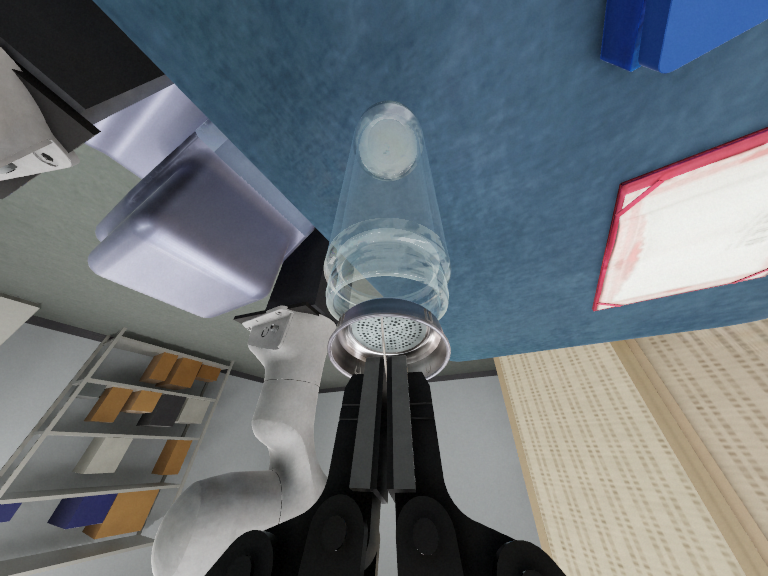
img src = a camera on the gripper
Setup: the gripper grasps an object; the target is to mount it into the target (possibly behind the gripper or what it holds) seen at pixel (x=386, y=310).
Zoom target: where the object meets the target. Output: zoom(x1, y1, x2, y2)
zoom(270, 210, 470, 410)
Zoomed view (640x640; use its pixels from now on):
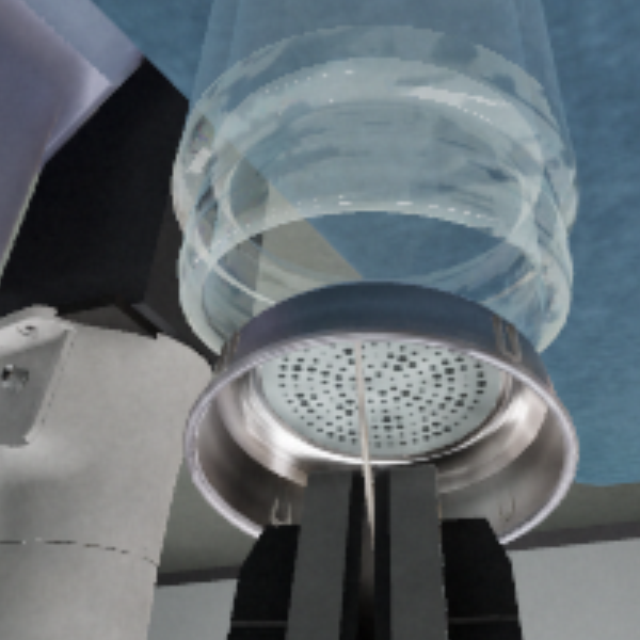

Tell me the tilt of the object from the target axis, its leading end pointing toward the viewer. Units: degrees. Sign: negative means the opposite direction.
-15.1

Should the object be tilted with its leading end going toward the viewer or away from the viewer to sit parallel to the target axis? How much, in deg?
15.1° toward

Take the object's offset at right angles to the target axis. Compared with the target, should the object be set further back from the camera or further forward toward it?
Further forward

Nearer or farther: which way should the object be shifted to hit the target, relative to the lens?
Nearer

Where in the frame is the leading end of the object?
(381, 382)

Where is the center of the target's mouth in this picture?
(374, 320)

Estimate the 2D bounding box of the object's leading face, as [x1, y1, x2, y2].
[235, 272, 529, 467]

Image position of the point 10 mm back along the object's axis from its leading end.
(379, 438)

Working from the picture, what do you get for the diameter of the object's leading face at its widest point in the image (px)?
295

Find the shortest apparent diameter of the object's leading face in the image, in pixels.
194

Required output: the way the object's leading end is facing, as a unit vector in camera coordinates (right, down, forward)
[0.04, -0.63, 0.77]

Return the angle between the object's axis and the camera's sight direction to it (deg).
49.7

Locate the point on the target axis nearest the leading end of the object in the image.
(373, 374)

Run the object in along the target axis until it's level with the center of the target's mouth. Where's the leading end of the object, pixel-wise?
(381, 328)

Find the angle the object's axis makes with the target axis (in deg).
15.1

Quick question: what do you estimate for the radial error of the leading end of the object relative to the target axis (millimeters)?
2.7
